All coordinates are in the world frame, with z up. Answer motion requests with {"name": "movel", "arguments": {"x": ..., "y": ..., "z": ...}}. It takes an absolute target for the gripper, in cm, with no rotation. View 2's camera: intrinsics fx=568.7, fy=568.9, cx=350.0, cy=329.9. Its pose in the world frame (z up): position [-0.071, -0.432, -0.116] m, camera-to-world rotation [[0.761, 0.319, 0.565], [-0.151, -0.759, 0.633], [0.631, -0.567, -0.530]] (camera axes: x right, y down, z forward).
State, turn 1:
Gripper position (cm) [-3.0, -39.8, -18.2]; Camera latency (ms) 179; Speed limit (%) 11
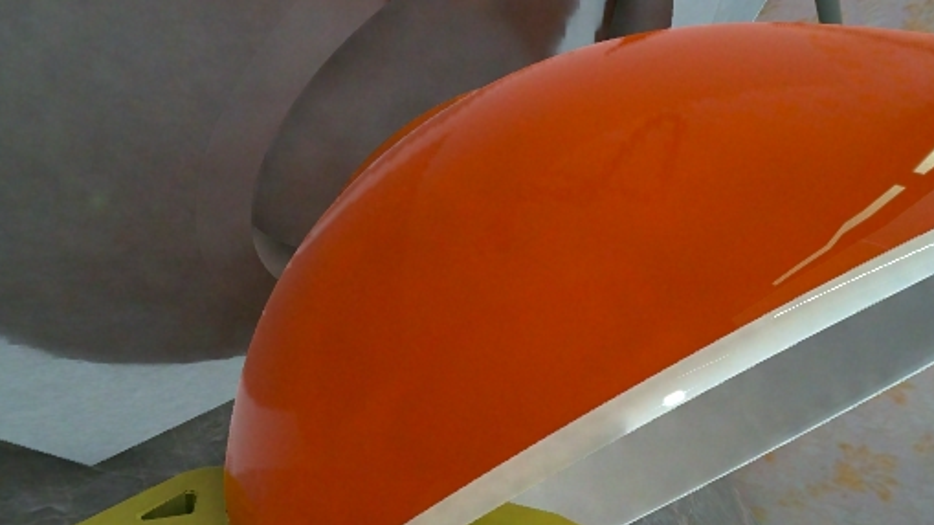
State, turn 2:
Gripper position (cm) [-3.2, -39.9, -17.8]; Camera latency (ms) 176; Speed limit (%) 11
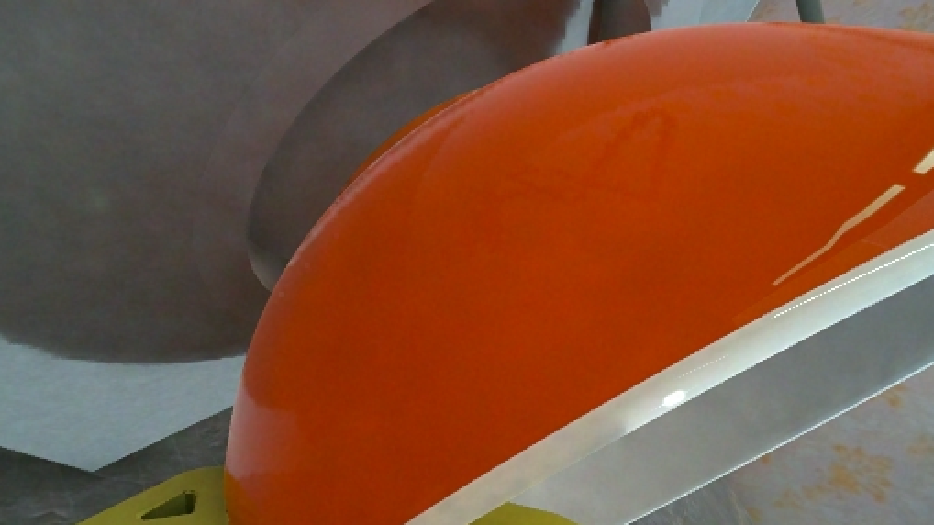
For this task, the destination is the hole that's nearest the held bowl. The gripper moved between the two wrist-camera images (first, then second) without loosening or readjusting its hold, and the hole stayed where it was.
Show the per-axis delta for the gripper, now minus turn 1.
[-0.2, -0.1, 0.4]

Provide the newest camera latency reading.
176 ms

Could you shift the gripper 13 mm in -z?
{"name": "movel", "arguments": {"x": -3.2, "y": -39.9, "z": -19.1}}
